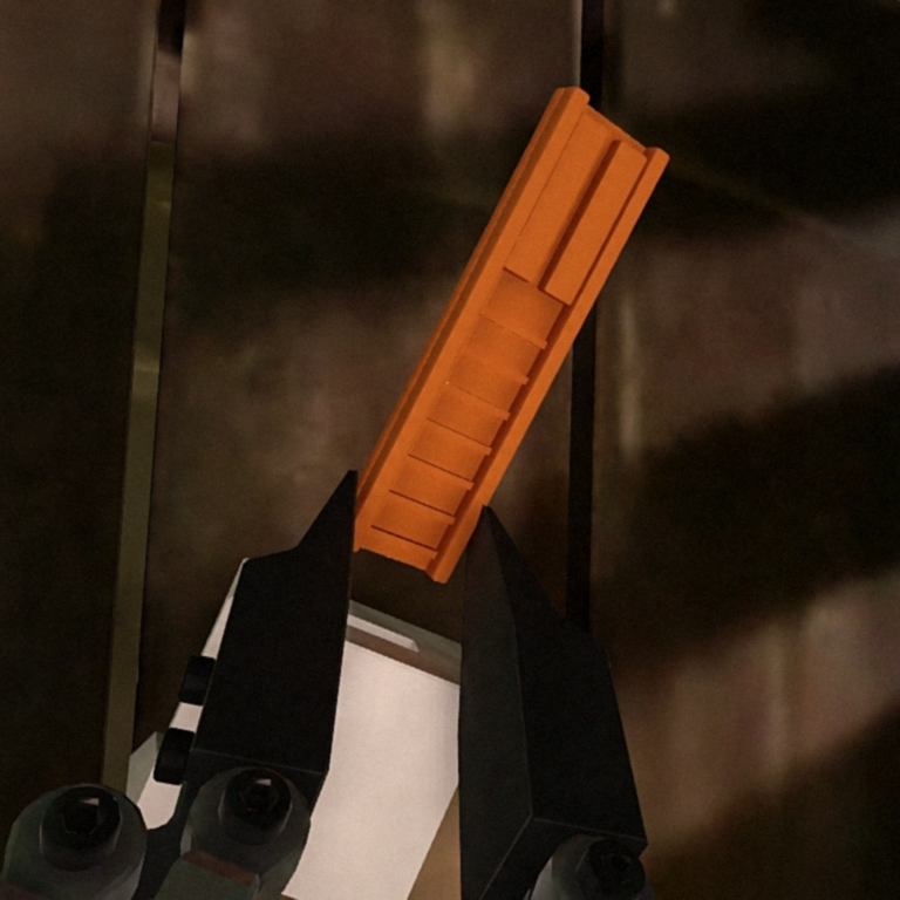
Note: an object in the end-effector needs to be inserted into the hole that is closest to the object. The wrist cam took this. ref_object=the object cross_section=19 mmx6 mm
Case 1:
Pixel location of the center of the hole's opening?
(358, 623)
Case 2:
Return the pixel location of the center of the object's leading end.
(388, 559)
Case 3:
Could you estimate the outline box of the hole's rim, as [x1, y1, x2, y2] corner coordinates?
[297, 594, 419, 652]
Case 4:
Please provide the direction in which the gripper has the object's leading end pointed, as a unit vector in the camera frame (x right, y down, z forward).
[-0.46, 0.88, 0.11]
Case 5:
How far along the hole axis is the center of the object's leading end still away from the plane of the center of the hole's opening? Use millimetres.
11 mm
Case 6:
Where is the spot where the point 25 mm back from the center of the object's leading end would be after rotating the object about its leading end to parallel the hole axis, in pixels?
(455, 408)
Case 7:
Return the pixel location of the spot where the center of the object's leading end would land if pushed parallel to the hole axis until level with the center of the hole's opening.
(360, 624)
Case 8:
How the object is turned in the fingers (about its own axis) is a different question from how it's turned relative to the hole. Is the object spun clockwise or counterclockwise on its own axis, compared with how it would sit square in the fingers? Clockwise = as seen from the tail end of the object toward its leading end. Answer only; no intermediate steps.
counterclockwise
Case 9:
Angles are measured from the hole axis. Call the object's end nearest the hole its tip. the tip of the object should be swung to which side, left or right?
right
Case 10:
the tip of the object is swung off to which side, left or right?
left
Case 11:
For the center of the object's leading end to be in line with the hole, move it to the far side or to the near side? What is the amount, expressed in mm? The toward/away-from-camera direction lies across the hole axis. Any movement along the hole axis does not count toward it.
0 mm
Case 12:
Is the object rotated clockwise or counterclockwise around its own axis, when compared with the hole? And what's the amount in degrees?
19° counterclockwise
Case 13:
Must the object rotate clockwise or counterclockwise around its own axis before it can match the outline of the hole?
clockwise
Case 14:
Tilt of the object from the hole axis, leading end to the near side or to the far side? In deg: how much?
6° to the far side
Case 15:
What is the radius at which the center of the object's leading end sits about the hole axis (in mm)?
0
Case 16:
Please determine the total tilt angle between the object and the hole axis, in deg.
7
